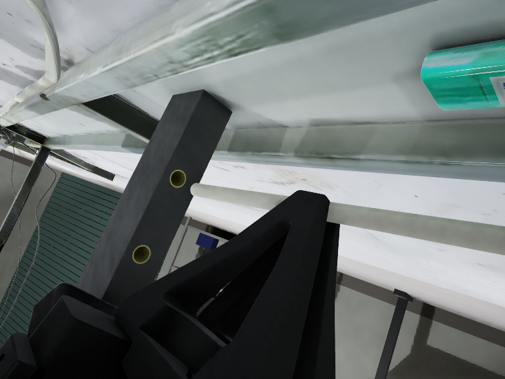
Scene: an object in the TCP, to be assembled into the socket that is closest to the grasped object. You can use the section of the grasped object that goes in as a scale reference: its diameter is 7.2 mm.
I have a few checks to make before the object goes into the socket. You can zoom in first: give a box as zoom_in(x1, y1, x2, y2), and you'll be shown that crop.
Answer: zoom_in(130, 140, 240, 250)
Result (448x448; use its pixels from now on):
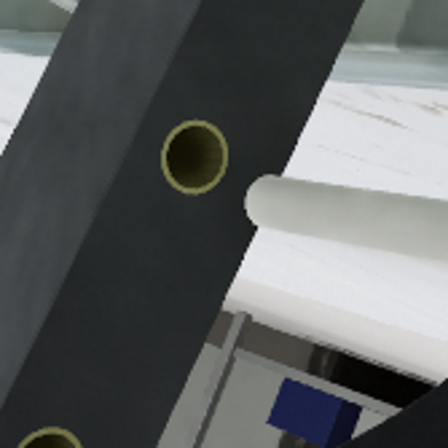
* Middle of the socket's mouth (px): (195, 157)
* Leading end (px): (266, 201)
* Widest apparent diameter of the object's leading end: 54 px
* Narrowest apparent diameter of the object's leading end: 45 px
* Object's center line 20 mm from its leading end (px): (353, 215)
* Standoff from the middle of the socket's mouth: 31 mm
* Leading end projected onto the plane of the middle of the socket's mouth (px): (156, 177)
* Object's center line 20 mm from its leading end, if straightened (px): (351, 220)

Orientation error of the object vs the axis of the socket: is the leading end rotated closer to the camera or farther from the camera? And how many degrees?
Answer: 0.9 deg closer

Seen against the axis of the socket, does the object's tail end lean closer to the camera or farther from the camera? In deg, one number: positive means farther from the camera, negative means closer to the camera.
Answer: 0.9

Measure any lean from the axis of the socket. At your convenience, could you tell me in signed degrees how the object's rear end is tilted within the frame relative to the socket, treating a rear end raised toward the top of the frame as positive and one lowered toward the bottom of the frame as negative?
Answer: +1.7°

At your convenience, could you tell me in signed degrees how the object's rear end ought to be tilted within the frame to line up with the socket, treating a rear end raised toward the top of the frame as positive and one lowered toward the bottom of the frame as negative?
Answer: -1.7°

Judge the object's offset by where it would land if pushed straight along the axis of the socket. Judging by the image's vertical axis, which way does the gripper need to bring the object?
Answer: Up

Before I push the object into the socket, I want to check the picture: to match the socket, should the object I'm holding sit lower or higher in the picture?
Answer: higher

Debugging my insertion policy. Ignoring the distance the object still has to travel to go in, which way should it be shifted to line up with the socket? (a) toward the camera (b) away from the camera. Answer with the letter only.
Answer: b
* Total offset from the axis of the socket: 7 mm
